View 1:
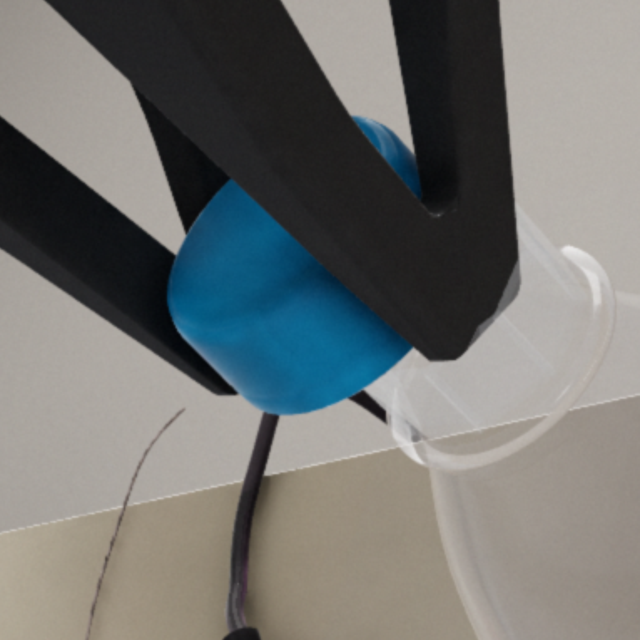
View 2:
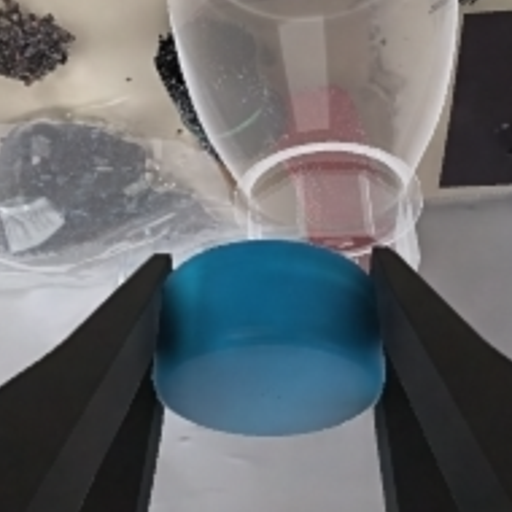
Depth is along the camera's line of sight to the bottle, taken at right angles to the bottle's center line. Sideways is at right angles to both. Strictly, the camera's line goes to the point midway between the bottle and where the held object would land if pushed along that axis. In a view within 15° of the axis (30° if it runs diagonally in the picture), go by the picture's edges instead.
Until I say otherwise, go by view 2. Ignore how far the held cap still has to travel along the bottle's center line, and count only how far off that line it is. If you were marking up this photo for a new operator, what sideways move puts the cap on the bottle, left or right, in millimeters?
Right, 9.8 mm
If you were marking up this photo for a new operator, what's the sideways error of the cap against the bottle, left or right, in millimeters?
Left, 9.8 mm
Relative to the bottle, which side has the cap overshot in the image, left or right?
Left
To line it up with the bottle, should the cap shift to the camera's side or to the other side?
the camera's side
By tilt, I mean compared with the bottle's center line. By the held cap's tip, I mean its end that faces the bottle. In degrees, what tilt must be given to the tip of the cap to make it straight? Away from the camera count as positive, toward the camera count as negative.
-1.5°
